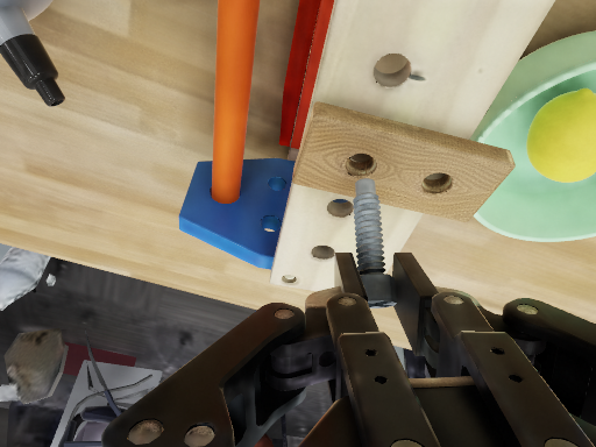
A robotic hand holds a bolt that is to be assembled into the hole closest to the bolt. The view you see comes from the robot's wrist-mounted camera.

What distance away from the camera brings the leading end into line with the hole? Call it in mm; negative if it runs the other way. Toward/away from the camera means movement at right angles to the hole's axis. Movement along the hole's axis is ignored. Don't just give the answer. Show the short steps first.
Leading end at (364, 182), hole at (360, 165)
Gap along the axis ≈ 9.0 mm
Pushed straight in, it lands at (364, 167)
Its miss has a component of 2.2 px further from the camera
Scale that way ≈ 1.71 px/mm
Offset = 2.2 / 1.71 = 1.3 mm
Answer: -1.3

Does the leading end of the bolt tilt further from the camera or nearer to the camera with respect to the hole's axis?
Nearer

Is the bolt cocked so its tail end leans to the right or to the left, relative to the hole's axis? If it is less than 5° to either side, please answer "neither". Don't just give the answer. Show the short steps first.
Leading end at (364, 182)
50 mm back along its center line: (373, 299)
If it were straight, that would be at (368, 281)
The difference has a component of 5.3 px to the right
At about 2.75 px/mm, that's 5.3 / 2.75 = 1.9 mm
Its tail end leans asin(1.9 / 50) = 2° that way, so its leading end points to the left
Answer: neither
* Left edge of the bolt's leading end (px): (355, 182)
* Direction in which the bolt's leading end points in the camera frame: [-0.01, -0.94, 0.35]
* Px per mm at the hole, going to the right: 2.3
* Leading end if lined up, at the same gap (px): (360, 180)
